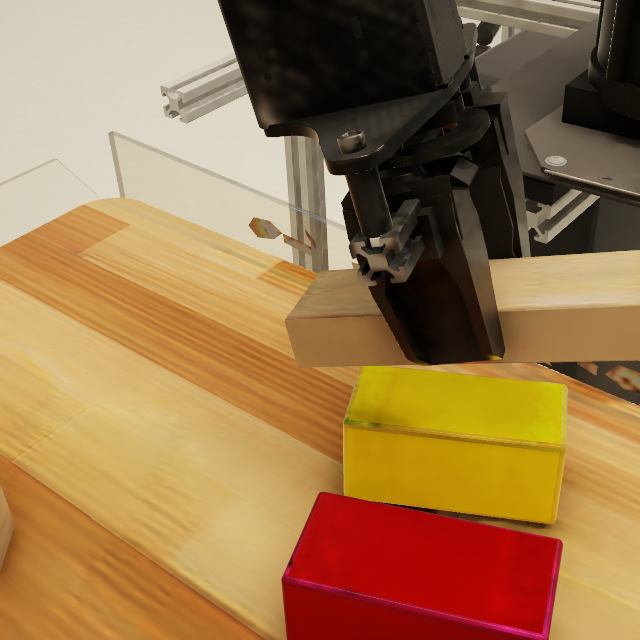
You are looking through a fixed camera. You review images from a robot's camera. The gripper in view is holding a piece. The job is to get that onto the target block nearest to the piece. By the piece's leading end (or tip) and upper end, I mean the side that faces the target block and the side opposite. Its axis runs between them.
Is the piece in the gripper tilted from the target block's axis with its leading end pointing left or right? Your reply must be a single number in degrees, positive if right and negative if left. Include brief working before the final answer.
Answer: Leading end at (472, 336)
10 mm back along its center line: (465, 302)
If it were straight, that would be at (474, 304)
The difference has a component of 8.3 px left
At about 3.98 px/mm, that's 8.3 / 3.98 = 2.1 mm
Its upper end leans asin(2.1 / 10) = 12° that way, so its leading end points right
Answer: 12
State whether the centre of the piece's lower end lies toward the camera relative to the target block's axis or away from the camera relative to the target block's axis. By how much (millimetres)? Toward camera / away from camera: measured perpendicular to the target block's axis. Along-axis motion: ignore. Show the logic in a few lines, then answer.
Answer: Leading end at (472, 336), target block at (457, 401)
Gap along the axis ≈ 24.9 mm
Pushed straight on, it lands at (468, 408)
Its miss has a component of 6.1 px toward the camera
Scale that way ≈ 2.38 px/mm
Offset = 6.1 / 2.38 = 2.6 mm
Answer: Toward, 2.6 mm
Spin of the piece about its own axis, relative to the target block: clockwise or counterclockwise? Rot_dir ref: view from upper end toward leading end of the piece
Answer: Clockwise
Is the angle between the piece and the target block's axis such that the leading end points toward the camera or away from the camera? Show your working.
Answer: If it were straight, the piece would be seen about 53° from end-on
It's seen about 61° from end-on
Its upper end leans 61 - 53 = 8° away from the camera, so its leading end points toward the camera
Answer: Toward
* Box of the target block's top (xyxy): [341, 360, 568, 449]
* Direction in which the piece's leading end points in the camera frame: [0.23, 0.87, 0.44]
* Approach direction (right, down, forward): [0.05, 0.81, 0.58]
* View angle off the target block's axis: 49°
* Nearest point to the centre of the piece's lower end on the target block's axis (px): (460, 329)
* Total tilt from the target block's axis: 14°
